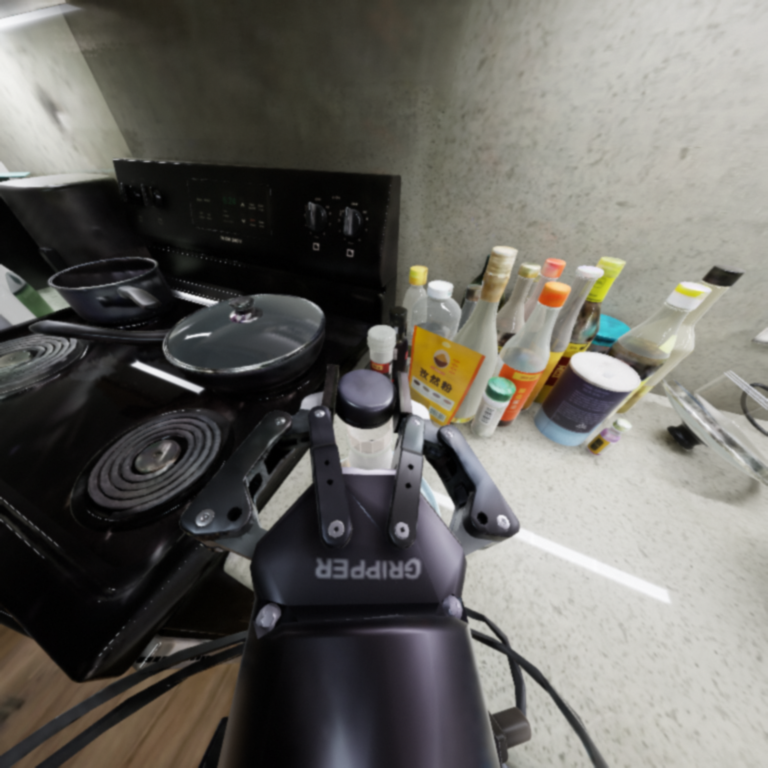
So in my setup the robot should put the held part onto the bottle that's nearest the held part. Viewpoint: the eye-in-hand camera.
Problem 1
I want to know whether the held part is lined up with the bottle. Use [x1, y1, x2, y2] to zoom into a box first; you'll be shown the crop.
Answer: [320, 360, 430, 470]
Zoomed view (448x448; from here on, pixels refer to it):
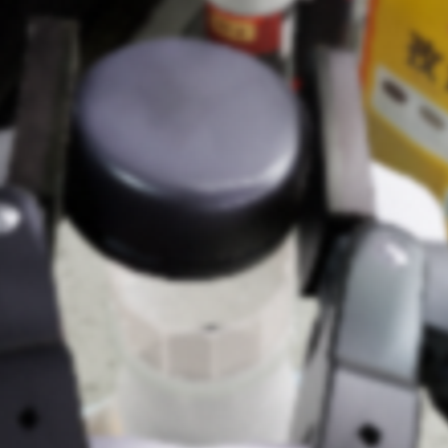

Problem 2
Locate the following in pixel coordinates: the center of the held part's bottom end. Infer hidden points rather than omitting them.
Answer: (180, 186)

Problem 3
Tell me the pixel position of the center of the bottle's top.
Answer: (202, 256)

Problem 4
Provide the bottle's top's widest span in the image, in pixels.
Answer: 188 px

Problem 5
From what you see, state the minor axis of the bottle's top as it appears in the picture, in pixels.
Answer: 148 px

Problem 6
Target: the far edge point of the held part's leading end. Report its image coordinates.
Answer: (178, 103)

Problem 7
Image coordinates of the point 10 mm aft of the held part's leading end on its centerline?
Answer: (188, 144)

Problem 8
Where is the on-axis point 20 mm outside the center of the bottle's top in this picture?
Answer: (200, 185)

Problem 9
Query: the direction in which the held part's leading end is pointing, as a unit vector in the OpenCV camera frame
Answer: [-0.18, 0.73, 0.65]

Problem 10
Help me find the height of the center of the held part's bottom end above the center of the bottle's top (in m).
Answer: 0.0239 m

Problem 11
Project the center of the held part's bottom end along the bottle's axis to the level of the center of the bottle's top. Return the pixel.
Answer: (184, 272)

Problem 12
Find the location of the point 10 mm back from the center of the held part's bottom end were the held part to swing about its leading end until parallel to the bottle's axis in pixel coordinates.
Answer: (178, 144)

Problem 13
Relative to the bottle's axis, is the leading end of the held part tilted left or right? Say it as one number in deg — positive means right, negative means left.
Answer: -9

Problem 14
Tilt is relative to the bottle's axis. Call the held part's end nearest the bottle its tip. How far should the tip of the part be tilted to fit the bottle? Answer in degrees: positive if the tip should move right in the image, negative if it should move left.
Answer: +9°

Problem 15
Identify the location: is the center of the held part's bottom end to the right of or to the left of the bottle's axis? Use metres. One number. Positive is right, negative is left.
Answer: -0.0035

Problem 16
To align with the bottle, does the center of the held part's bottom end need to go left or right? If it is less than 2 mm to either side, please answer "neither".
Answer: Right

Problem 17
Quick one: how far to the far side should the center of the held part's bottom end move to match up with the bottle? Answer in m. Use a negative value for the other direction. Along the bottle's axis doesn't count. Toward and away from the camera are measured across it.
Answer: 0.0035

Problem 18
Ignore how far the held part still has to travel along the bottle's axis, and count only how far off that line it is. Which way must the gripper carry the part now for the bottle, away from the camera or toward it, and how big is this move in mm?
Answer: Away from the camera, 3.5 mm.

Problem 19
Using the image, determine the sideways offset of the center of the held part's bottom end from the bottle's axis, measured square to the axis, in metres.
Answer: 0.0050 m
